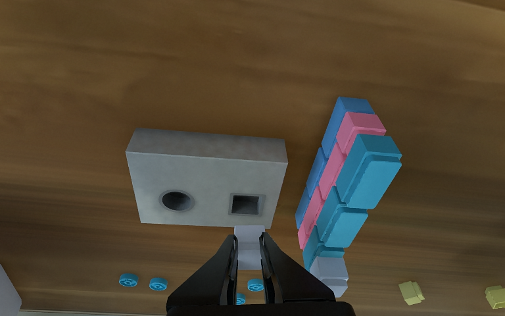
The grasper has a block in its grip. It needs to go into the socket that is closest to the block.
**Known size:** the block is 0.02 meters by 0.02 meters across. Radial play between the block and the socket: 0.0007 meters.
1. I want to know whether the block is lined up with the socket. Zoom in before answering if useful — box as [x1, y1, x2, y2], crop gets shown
[180, 170, 310, 300]
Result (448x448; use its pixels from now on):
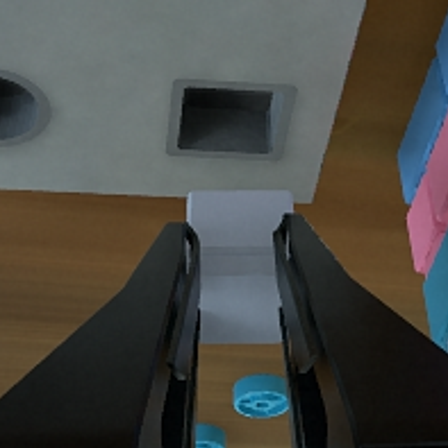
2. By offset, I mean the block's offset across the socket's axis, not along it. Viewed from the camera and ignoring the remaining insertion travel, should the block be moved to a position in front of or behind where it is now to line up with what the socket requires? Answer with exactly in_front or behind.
behind
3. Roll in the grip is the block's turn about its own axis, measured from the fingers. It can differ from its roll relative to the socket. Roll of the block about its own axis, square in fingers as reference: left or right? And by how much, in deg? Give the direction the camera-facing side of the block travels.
2 deg right
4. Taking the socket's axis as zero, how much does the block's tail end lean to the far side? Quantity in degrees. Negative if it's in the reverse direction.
-14
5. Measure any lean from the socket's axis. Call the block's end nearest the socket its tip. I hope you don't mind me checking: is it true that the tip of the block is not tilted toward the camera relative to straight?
Yes
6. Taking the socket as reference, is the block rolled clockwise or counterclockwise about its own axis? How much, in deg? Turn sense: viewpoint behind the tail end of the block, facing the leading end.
6 deg counterclockwise
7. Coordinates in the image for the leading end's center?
(239, 229)
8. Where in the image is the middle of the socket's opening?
(229, 121)
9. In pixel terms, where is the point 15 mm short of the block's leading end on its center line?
(240, 286)
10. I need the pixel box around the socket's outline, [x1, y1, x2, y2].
[176, 86, 285, 154]
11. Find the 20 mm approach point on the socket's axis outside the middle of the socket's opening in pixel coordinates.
(230, 198)
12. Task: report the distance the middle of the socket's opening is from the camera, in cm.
22.6 cm
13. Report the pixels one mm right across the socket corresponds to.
4.6
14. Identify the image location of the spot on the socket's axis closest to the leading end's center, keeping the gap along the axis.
(231, 234)
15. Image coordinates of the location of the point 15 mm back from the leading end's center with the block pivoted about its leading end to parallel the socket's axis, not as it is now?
(241, 299)
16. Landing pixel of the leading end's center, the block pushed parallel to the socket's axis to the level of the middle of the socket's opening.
(236, 116)
